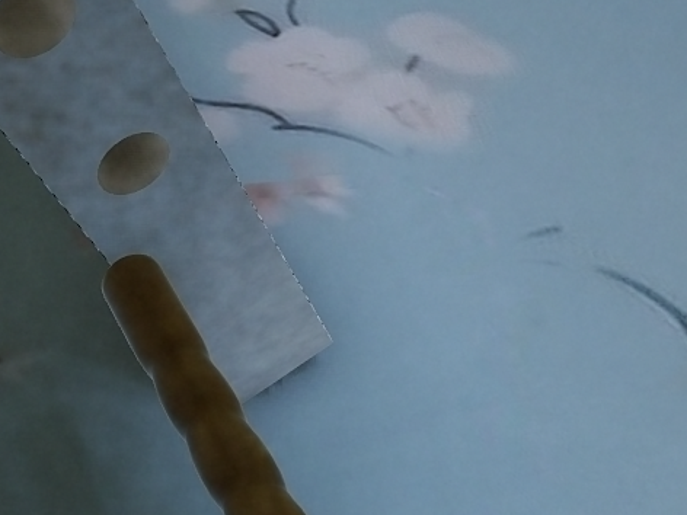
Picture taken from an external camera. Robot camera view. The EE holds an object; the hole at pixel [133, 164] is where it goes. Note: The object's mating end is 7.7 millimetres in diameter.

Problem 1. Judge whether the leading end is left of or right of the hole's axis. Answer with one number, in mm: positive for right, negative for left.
-7.8
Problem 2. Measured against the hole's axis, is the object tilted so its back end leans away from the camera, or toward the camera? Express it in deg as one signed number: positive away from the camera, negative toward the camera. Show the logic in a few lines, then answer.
Leading end at [129, 276]
30 mm back along its center line: [217, 435]
If it were straight, that would be at [245, 461]
The difference has a component of 30.5 px toward the camera
At about 4.39 px/mm, that's 30.5 / 4.39 = 6.9 mm
Its back end leans asin(6.9 / 30) = 13° that way, so its leading end points away from the camera
=> -13
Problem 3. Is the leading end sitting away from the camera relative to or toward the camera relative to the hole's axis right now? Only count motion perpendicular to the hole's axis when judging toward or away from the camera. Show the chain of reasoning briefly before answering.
Leading end at [129, 276], hole at [133, 164]
Gap along the axis ≈ 8.9 mm
Pushed straight in, it lands at [99, 228]
Its miss has a component of 34.8 px away from the camera
Scale that way ≈ 5.3 px/mm
Offset = 34.8 / 5.3 = 6.6 mm
=> Away
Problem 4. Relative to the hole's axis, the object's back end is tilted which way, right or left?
Left
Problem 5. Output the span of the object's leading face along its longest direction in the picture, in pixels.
64 px
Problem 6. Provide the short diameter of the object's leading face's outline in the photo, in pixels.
49 px
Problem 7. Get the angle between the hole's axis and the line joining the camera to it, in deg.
50 degrees
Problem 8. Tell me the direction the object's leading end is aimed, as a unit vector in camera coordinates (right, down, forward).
[-0.36, -0.64, 0.68]
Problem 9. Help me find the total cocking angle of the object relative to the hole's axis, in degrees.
13 degrees
